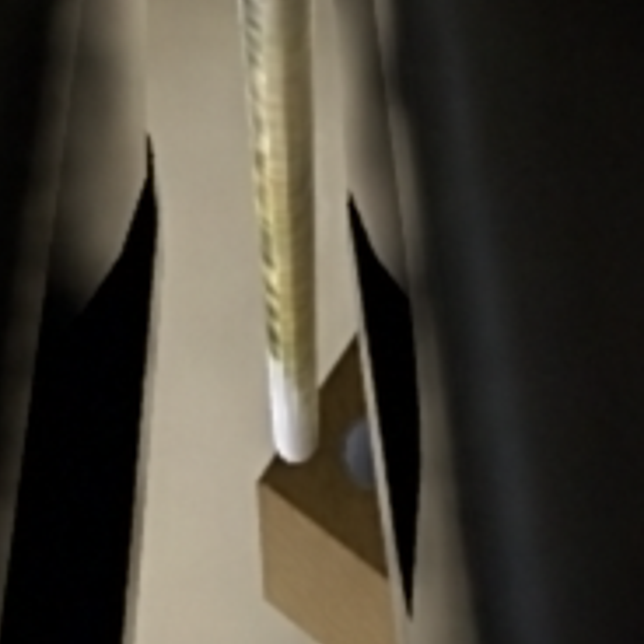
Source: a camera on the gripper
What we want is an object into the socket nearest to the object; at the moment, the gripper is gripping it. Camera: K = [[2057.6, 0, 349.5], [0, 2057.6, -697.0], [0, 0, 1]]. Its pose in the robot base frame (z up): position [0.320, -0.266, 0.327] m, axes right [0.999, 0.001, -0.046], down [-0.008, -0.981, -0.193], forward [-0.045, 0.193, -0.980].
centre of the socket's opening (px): (376, 451)
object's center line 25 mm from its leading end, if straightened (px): (294, 338)
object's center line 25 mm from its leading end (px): (293, 357)
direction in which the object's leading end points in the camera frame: [-0.01, 0.70, 0.72]
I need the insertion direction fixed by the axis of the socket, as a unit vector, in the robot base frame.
[-0.04, -0.60, -0.80]
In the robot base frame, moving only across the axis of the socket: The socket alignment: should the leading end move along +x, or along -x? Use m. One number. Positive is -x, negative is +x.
-0.0081
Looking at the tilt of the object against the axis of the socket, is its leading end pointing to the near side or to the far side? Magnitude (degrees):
4° to the far side
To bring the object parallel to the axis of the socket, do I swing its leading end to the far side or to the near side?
near side
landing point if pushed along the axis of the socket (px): (297, 456)
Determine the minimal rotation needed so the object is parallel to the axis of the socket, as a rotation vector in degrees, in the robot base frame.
[-4, 0, 0]
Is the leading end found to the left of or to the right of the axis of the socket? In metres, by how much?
0.0081 m left
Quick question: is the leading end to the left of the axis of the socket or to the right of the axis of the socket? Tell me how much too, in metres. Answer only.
0.0081 m left
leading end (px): (296, 438)
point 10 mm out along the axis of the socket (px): (377, 414)
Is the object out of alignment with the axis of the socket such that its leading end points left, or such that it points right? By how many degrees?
0°
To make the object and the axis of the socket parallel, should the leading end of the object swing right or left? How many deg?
0°
